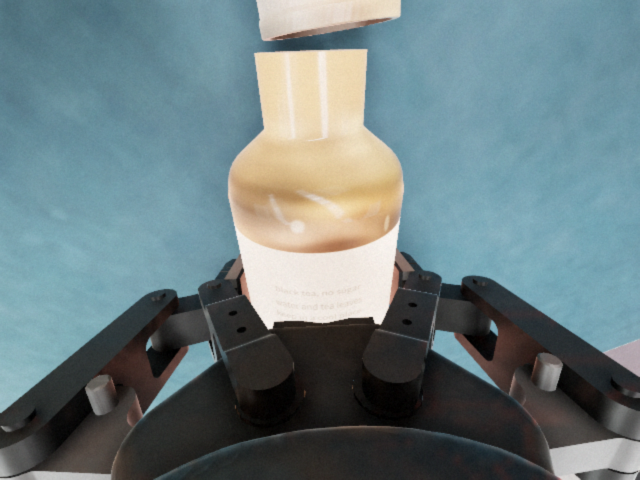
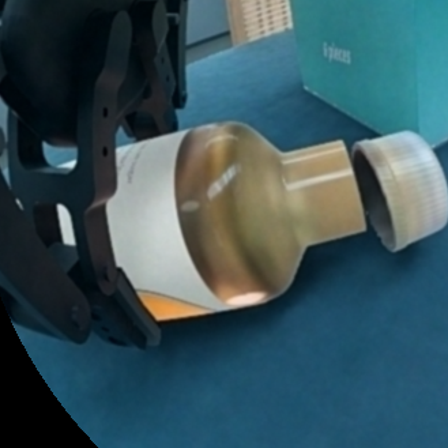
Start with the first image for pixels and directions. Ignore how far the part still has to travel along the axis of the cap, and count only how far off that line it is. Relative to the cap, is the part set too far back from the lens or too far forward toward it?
Too far forward toward the lens, 3.3 mm.

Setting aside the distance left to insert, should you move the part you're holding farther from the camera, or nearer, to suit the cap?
Farther

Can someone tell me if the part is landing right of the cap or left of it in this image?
It's landing left of it.

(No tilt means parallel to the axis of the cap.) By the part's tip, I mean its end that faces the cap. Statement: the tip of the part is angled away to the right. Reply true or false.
true

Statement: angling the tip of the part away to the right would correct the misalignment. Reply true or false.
false
